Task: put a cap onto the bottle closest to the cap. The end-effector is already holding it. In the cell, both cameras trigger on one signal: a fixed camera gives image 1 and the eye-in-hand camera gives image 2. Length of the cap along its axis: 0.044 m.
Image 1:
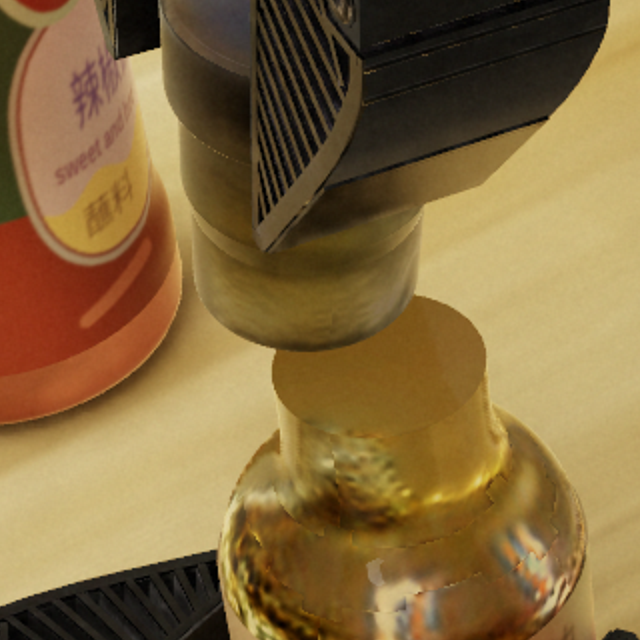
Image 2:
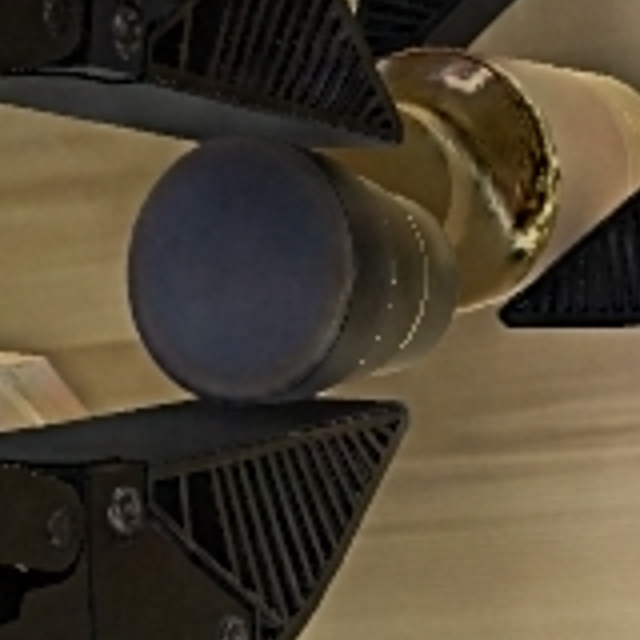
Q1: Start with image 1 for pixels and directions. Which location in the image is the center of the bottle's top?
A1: (379, 363)
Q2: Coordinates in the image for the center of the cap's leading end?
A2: (306, 271)
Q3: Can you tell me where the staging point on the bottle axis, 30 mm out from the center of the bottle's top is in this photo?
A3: (351, 158)
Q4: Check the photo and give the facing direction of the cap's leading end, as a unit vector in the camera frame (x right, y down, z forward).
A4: [-0.01, 0.72, 0.70]
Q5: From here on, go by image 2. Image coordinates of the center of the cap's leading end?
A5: (377, 283)
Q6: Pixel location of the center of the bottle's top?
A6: (374, 188)
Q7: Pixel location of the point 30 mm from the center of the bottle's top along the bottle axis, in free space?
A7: (298, 197)
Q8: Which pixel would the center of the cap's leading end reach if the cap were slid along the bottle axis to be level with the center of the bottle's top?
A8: (388, 280)
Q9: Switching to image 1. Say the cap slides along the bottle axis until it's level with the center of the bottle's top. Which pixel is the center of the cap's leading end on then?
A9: (311, 303)
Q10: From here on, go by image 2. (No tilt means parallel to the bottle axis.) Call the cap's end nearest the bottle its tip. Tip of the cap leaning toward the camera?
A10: Yes
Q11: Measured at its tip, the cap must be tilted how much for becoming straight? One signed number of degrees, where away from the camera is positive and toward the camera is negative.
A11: +2°
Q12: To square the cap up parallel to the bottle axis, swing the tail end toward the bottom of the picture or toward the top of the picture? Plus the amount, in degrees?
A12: 8° down
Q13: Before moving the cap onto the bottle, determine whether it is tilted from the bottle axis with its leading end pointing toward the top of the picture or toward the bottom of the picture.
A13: down
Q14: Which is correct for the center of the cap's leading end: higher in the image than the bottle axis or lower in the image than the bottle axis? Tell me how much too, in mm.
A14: 14.0 mm lower
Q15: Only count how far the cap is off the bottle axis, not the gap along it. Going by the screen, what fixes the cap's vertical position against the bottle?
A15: Bring it higher
